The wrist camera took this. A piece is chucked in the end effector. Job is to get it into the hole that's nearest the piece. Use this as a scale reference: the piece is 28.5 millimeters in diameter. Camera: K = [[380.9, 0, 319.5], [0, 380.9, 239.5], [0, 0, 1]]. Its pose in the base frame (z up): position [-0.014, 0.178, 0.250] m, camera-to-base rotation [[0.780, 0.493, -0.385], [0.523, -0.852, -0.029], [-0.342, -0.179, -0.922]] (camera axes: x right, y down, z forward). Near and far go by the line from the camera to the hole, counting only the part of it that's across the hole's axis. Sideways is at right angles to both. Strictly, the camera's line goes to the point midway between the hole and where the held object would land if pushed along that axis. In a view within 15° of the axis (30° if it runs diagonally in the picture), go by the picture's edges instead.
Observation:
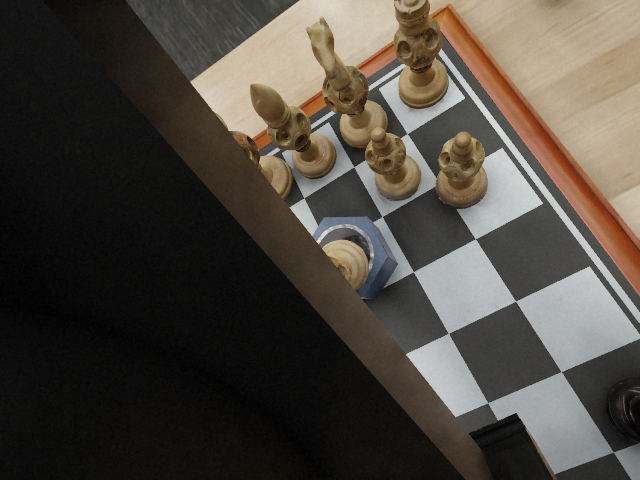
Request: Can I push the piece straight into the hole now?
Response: Not yet. Tilt the piece's tail end 10 deg up in the image and 12 deg away from the camera, pivoting on its leading end. Shift the piece 6 mm up in the image and 4 mm away from the camera. Then guide it straight in.
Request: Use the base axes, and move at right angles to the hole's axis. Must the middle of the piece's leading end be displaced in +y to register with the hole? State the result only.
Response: yes
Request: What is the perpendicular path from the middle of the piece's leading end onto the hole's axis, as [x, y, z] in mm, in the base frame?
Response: [-4.9, 4.9, 0.0]
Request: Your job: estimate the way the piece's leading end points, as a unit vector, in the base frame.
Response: [-0.23, 0.15, -0.96]
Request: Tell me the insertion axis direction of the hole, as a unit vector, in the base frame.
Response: [0.00, 0.00, -1.00]
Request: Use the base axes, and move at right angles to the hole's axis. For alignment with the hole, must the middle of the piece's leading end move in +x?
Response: no
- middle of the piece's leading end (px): x=342, y=266
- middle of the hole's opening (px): x=342, y=255
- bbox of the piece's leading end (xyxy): [316, 239, 369, 293]
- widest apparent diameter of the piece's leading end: 55 px
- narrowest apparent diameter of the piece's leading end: 52 px
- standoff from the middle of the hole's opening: 5 mm
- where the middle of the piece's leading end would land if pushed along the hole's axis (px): x=345, y=267
